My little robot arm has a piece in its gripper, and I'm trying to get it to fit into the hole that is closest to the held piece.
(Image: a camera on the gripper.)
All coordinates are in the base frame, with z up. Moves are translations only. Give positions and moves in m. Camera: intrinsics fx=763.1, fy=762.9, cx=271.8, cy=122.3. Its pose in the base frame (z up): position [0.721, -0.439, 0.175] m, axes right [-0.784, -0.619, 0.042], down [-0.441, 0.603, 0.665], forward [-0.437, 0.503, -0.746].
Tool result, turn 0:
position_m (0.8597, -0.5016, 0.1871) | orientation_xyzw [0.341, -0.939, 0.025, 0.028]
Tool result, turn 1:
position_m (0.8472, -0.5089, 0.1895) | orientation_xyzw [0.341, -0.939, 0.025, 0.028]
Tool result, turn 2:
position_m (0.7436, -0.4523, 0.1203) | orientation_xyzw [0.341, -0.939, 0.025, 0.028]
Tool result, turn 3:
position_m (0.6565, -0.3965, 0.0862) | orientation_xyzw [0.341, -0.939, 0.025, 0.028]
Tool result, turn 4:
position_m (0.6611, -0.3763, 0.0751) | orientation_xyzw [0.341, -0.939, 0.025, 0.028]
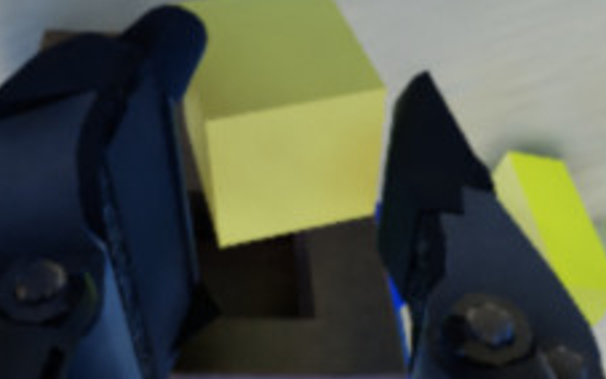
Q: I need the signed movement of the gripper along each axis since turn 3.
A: (0.0046, 0.0202, -0.0111)

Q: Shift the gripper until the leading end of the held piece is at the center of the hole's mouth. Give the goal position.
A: (0.6520, -0.3534, 0.0753)

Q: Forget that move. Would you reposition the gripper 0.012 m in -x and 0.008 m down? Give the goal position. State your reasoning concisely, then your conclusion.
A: Now at (0.6611, -0.3763, 0.0751)
Move by (-0.0120, 0.0000, -0.0080)
x: 0.6611 - 0.0120 = 0.6491
y: -0.3763 + 0.0000 = -0.3763
z: 0.0751 - 0.0080 = 0.0671
Answer: (0.6491, -0.3763, 0.0671)
